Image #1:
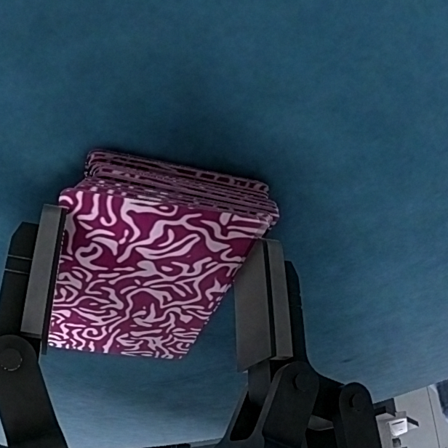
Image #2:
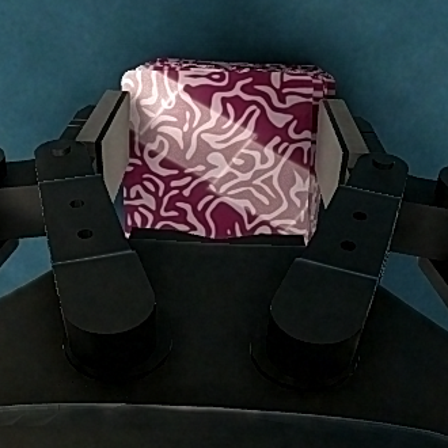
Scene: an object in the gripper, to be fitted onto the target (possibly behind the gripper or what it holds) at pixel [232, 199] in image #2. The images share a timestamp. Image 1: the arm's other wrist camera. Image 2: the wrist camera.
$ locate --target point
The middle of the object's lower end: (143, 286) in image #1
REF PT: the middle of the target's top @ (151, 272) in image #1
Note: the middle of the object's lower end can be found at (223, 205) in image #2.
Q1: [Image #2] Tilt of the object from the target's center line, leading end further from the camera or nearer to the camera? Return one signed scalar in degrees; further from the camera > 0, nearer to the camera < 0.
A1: 7
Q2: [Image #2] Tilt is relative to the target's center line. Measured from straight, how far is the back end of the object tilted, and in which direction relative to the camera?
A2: 7°, toward the camera
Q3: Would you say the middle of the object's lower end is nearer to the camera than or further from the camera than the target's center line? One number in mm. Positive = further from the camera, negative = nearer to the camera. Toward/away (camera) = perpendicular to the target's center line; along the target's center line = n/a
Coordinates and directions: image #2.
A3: -0.6
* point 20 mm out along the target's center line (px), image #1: (150, 324)
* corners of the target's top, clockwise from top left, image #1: (92, 172), (284, 212), (186, 331), (57, 311)
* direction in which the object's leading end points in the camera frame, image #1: [-0.02, -0.66, 0.75]
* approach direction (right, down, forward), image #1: [0.02, -0.74, 0.67]
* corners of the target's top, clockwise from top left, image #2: (150, 60), (338, 75), (302, 310), (143, 298)
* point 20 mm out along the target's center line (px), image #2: (231, 228)
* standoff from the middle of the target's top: 6.3 mm
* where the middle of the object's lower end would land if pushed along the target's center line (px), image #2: (224, 197)
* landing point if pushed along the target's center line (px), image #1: (144, 270)
